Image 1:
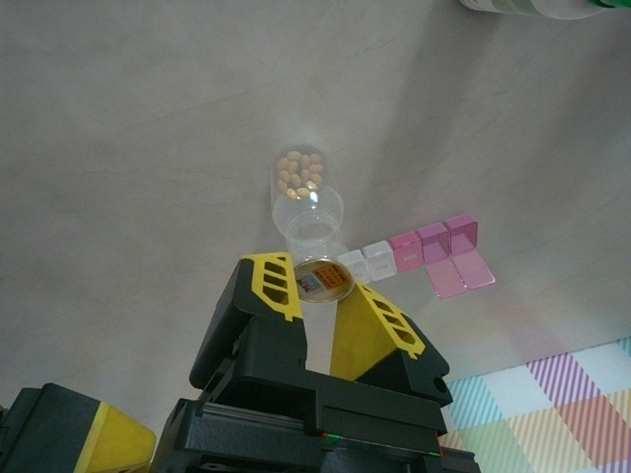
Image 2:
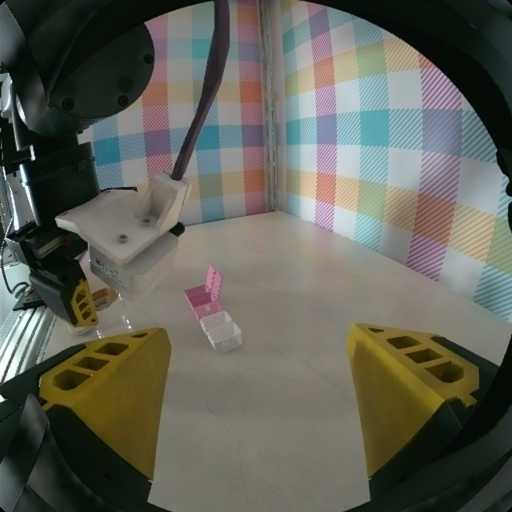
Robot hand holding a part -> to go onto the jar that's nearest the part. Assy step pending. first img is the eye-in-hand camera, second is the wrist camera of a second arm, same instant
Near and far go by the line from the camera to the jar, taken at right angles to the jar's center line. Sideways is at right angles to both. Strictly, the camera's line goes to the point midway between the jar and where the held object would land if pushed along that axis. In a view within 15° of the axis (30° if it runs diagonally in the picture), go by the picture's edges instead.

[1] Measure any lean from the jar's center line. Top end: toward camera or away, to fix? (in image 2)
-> away

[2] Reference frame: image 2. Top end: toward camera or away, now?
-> toward

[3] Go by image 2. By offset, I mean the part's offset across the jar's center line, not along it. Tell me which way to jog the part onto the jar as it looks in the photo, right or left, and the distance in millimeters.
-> Left, 1 millimeter

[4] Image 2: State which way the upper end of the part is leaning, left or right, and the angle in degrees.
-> Left, 3.4 degrees
